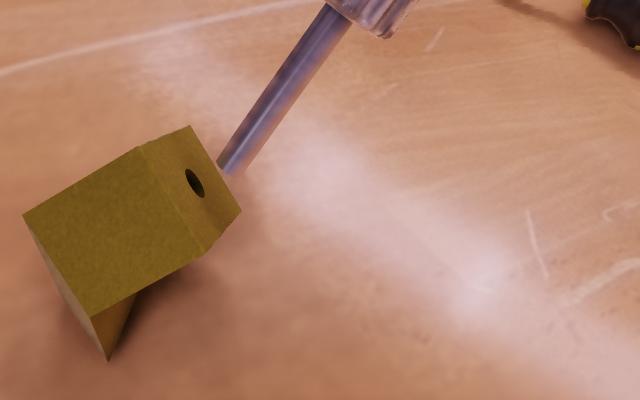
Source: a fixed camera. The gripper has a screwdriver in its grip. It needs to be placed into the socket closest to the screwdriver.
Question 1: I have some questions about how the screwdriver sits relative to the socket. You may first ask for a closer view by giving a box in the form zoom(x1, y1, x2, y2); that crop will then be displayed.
zoom(130, 40, 360, 270)
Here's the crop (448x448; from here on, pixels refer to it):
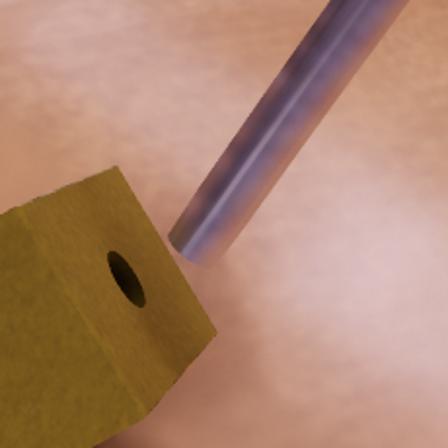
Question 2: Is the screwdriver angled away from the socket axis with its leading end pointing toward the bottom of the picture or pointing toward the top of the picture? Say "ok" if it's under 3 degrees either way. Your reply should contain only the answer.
down
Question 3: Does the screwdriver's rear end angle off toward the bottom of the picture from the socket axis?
no
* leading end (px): (191, 250)
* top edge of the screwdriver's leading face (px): (169, 233)
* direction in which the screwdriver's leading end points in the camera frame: [-0.58, 0.75, 0.30]
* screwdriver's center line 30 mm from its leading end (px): (316, 74)
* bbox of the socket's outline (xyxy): [107, 250, 145, 307]
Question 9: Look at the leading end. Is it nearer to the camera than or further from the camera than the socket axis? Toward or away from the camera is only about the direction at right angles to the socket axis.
nearer
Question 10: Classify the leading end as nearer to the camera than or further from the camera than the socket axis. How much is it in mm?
nearer, 2.8 mm
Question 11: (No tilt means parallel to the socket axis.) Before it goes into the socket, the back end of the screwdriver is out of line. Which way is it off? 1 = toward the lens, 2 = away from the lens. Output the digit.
1
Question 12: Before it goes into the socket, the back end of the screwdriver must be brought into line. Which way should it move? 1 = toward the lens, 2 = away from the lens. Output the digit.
2
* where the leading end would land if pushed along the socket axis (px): (124, 288)
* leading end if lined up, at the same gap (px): (192, 241)
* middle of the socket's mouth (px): (126, 279)
